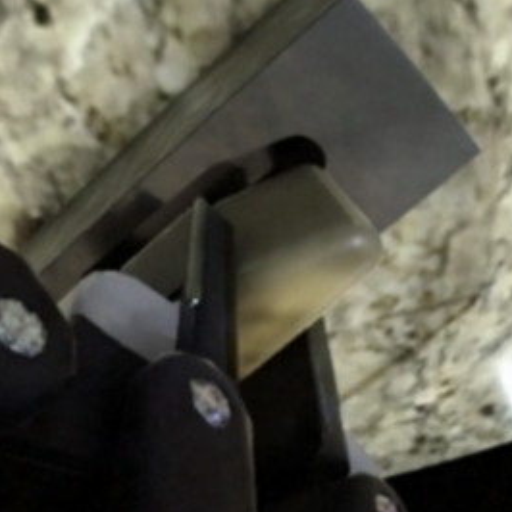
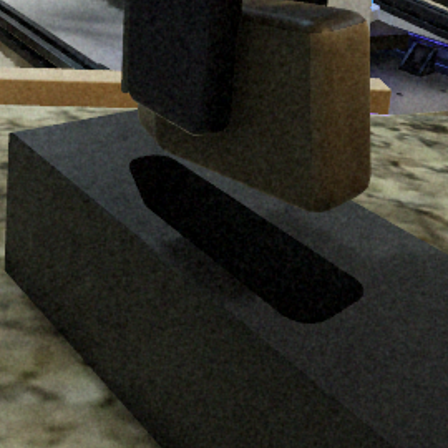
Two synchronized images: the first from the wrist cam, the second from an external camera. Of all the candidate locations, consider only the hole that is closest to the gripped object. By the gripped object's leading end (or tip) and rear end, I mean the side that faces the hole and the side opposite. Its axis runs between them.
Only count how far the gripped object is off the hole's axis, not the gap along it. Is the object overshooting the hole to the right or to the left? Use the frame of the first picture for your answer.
right
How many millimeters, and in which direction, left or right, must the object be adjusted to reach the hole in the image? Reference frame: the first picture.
0.6 mm, left
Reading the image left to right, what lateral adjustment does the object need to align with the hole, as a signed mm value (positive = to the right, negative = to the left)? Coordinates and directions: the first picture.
-0.6 mm
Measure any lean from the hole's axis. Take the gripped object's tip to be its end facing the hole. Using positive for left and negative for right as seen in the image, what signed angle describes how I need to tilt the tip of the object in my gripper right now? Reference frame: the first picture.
-4.8°
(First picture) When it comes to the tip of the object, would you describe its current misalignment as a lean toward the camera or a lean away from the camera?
Away
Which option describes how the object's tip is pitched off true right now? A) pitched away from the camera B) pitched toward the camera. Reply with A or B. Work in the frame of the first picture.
A
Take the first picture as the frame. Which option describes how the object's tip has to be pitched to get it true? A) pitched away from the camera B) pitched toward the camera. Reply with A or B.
B
